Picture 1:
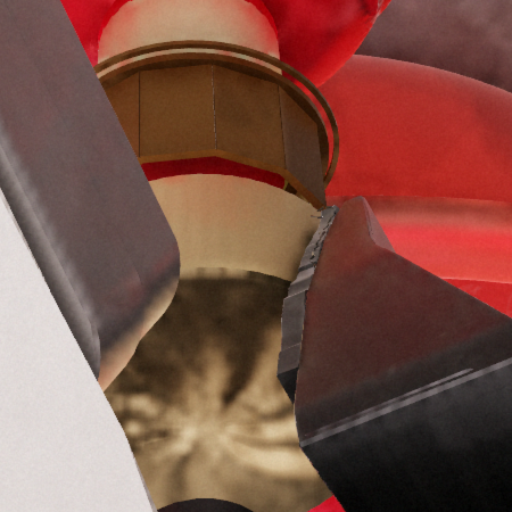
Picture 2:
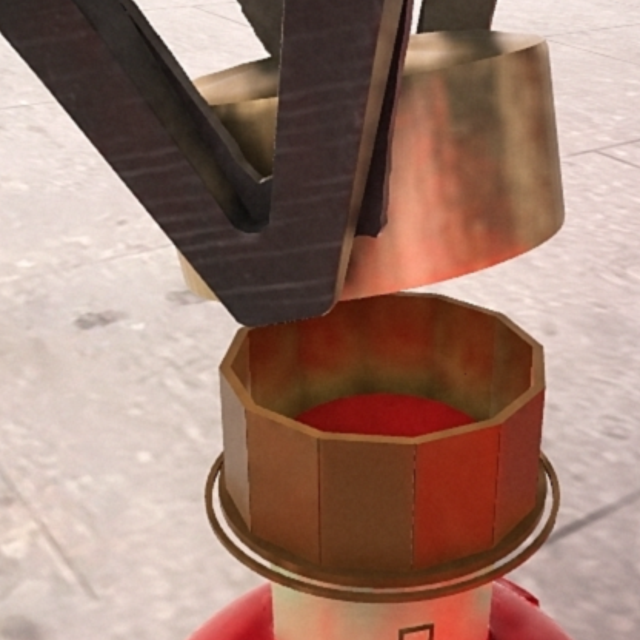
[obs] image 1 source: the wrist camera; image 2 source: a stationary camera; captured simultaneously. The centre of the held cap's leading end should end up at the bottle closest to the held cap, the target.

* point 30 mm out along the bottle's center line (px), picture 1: [201, 410]
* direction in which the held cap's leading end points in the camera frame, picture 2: [0.16, 0.95, 0.29]
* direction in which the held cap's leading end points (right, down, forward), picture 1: [-0.10, -0.58, 0.81]

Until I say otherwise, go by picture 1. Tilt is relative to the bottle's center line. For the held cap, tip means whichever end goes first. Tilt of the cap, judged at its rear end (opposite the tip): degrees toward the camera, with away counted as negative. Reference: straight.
13.7°

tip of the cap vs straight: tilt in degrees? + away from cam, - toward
+13.7°
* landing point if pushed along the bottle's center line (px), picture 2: [376, 347]
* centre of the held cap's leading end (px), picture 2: [376, 246]
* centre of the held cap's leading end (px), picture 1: [203, 309]
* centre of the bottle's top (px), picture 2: [386, 355]

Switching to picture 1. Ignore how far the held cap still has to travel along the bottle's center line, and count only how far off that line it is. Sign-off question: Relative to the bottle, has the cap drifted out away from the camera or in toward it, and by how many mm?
In toward the camera, 2.4 mm

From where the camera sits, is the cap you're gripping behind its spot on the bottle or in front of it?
In front

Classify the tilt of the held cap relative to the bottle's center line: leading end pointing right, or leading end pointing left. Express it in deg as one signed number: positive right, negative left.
0.3
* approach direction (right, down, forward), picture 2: [-0.03, 0.90, 0.43]
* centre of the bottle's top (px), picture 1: [196, 245]
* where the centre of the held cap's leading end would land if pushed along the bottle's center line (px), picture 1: [200, 234]
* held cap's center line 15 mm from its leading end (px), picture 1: [205, 378]

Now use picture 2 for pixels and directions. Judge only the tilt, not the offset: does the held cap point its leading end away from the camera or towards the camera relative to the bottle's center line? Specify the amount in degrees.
9.0 degrees towards

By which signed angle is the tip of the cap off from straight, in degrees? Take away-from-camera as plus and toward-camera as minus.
-9.0°
